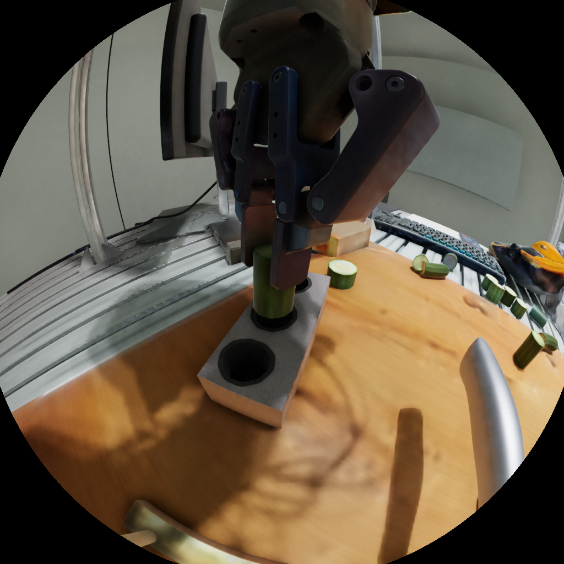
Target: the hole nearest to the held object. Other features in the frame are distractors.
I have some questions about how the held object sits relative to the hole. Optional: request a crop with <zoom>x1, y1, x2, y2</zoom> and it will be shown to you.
<zoom>220, 270, 320, 370</zoom>
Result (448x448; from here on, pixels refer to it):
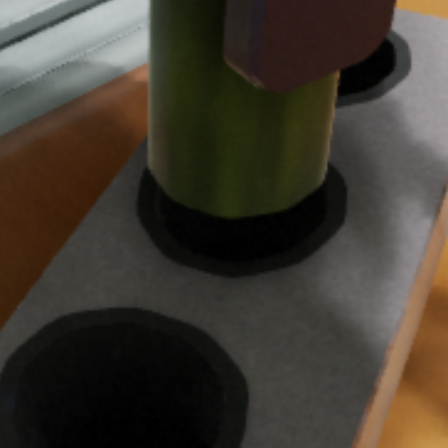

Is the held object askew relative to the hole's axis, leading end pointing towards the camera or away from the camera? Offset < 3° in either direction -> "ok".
Towards

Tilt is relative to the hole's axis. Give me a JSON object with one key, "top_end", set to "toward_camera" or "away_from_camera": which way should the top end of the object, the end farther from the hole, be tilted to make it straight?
{"top_end": "toward_camera"}

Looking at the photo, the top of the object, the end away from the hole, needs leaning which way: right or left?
left

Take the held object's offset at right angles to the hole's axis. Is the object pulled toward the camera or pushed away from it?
pulled

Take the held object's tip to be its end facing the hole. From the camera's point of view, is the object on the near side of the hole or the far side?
The near side.
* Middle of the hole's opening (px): (240, 196)
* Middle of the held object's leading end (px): (236, 157)
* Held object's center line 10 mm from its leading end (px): (240, 103)
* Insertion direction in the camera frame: [-0.03, 0.82, 0.57]
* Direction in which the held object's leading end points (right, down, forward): [-0.08, 0.86, 0.51]
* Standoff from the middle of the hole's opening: 9.4 mm
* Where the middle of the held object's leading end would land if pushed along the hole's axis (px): (236, 202)
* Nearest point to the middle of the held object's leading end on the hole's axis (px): (240, 151)
